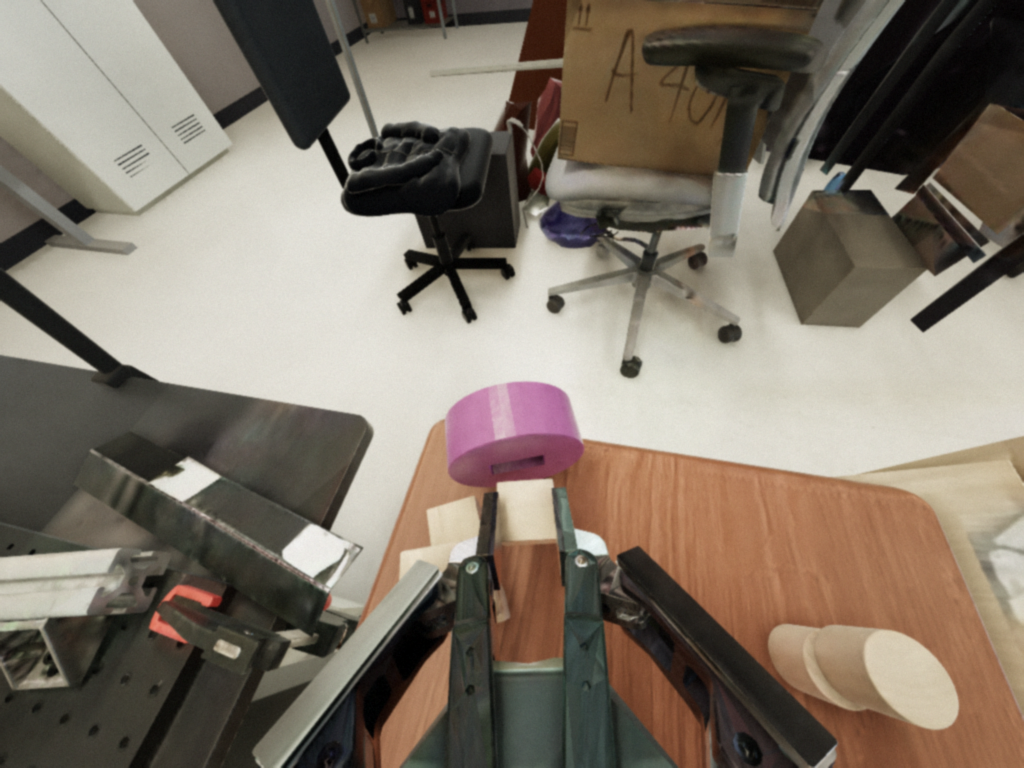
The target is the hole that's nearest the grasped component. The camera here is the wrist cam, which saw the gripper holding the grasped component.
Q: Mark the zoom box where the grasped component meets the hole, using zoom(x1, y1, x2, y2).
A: zoom(460, 420, 600, 560)
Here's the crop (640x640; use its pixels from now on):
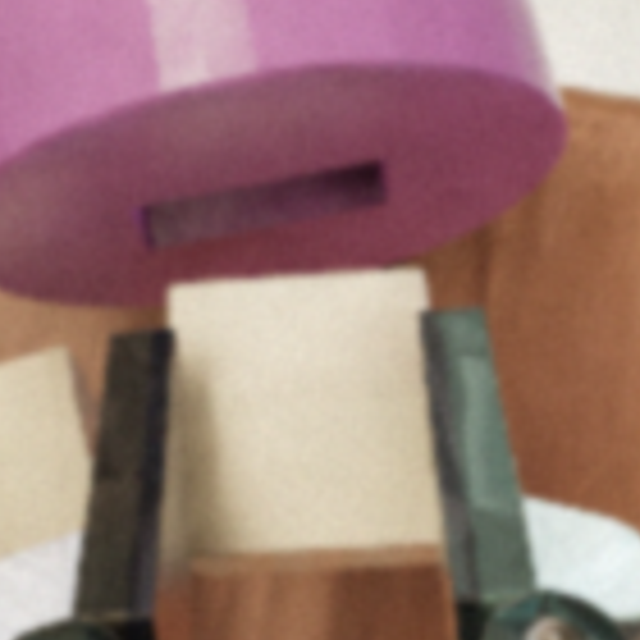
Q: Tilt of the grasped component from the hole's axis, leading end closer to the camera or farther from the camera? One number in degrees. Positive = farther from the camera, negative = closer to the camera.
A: 1
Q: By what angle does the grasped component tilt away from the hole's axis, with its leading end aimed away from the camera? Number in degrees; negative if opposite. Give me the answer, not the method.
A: 1
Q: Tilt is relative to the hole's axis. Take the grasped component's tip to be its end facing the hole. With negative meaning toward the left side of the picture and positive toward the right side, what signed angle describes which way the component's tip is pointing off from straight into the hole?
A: +7°
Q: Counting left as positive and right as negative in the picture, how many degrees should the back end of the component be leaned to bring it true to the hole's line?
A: -7°
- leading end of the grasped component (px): (298, 292)
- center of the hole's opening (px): (262, 206)
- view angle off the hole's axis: 71°
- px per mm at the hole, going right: 8.0
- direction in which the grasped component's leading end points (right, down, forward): [-0.04, -0.83, 0.55]
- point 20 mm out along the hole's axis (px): (292, 369)
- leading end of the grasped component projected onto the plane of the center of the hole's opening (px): (280, 197)
